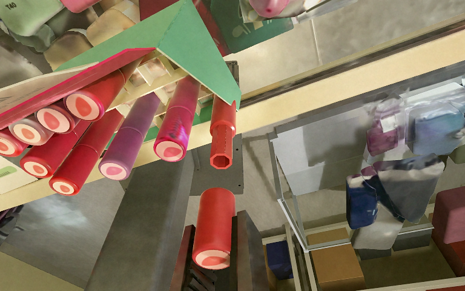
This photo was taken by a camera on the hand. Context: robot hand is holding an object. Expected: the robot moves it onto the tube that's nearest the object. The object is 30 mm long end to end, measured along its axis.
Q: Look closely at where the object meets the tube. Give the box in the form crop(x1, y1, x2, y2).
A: crop(90, 91, 290, 291)
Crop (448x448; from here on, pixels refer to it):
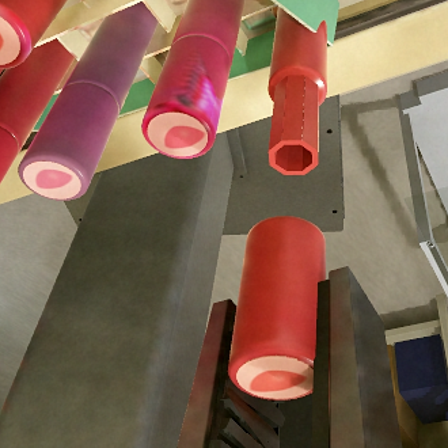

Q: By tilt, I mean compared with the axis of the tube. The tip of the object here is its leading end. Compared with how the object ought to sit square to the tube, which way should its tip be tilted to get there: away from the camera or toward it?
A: Toward it

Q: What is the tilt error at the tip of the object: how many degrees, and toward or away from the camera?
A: 4.2° away from the camera

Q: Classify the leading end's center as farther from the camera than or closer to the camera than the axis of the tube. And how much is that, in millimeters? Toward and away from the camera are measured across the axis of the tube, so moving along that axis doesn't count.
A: 0 mm
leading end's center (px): (286, 241)
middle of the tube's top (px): (293, 158)
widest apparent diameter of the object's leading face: 79 px
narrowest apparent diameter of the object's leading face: 53 px
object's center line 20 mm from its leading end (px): (280, 325)
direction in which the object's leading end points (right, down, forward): [0.01, -0.60, 0.80]
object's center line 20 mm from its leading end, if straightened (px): (280, 329)
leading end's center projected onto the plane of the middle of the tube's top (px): (291, 159)
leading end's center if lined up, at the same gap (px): (288, 240)
